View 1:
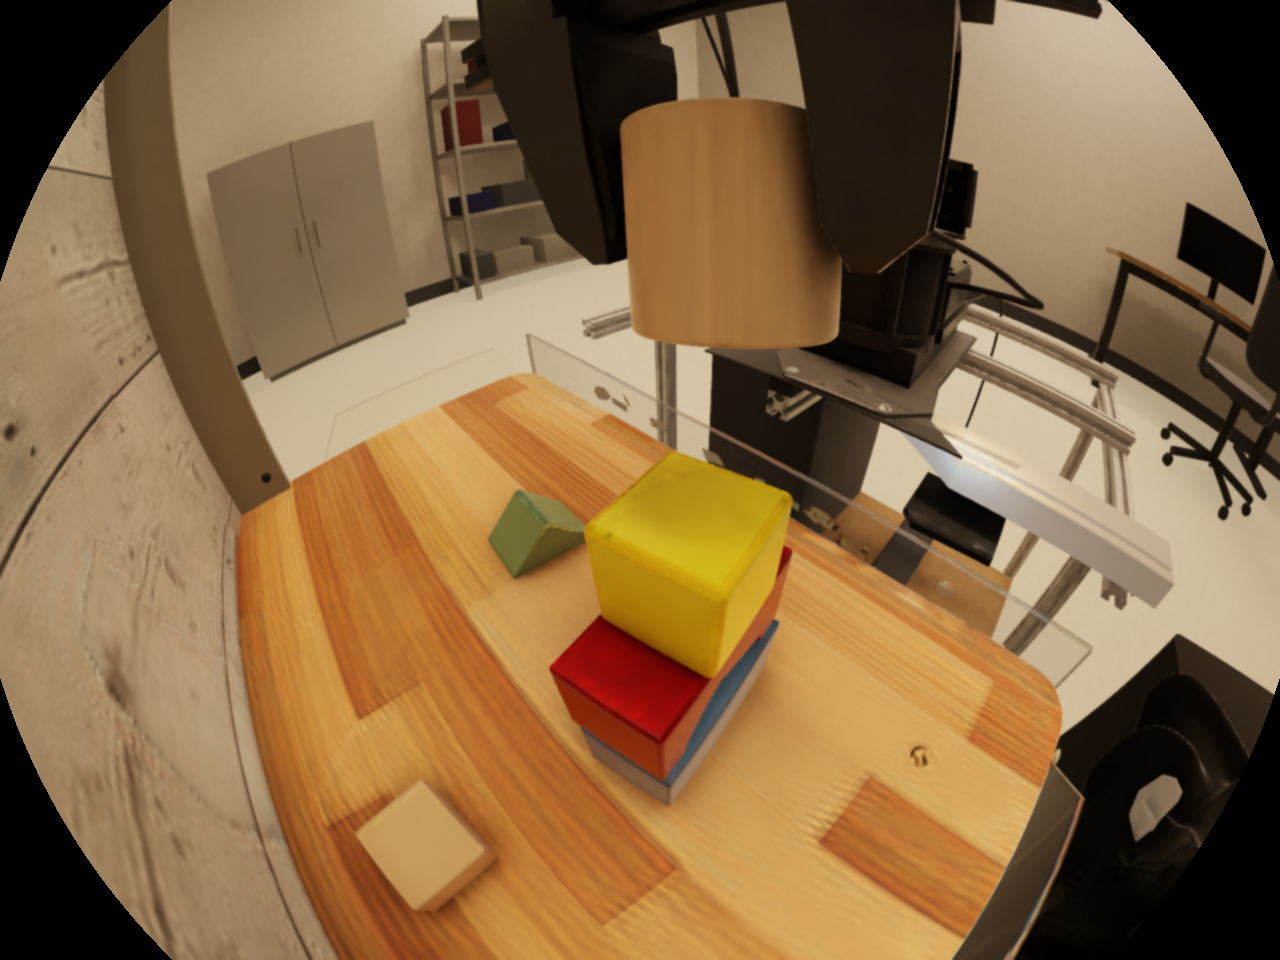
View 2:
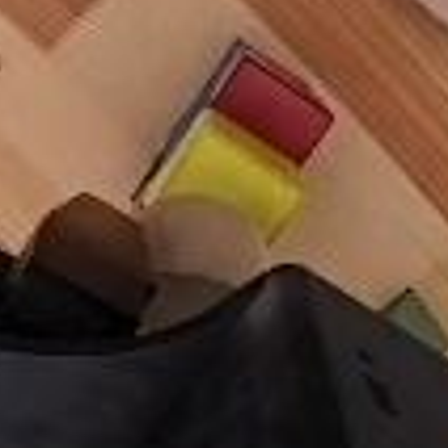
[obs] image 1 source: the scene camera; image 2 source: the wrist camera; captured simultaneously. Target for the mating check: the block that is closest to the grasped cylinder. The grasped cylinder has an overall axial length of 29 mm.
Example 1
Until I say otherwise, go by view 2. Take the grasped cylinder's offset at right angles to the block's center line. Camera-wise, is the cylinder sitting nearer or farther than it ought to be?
farther
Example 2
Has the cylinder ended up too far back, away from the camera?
Yes
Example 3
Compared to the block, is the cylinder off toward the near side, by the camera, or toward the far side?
Toward the far side, 0.9 mm.
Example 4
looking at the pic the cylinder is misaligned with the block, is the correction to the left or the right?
to the right
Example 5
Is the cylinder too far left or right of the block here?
left
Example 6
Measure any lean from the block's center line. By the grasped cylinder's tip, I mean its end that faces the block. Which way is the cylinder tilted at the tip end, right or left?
Left
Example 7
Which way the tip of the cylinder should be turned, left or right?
It should be turned to the right.
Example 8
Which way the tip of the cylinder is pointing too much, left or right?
It points too much to the left.
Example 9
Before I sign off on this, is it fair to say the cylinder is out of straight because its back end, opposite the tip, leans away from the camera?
Yes
